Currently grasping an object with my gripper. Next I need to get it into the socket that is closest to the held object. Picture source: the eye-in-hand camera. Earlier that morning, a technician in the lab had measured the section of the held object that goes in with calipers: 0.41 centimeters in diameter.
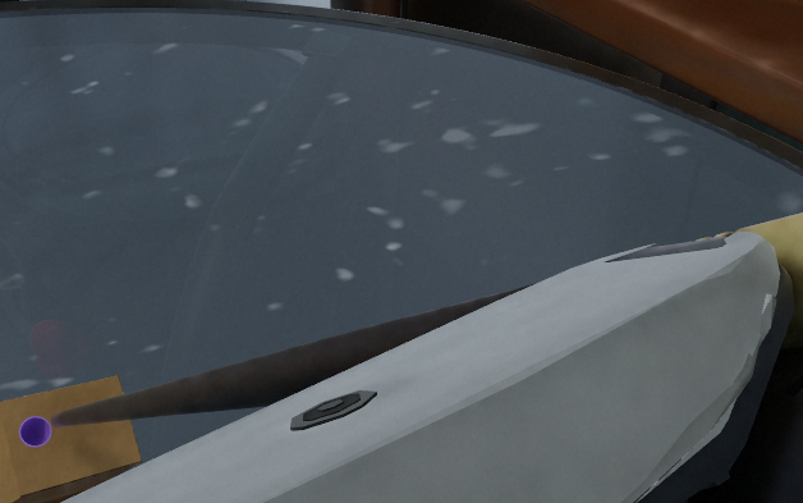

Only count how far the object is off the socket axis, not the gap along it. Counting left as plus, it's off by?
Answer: -2.6 mm
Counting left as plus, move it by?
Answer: 2.6 mm
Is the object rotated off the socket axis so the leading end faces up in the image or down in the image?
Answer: up
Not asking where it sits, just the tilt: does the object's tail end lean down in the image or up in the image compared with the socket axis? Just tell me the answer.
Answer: down
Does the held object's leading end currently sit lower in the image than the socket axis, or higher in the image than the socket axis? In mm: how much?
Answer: 1.6 mm higher
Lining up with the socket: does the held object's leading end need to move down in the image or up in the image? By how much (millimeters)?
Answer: 1.6 mm down
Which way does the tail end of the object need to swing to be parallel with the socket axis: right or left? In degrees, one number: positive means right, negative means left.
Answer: 2.1
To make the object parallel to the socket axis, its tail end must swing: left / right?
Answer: right
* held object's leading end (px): (57, 419)
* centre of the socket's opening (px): (35, 431)
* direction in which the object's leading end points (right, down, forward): [-0.59, 0.22, 0.78]
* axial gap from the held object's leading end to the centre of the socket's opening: 7.0 mm
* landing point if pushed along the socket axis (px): (48, 427)
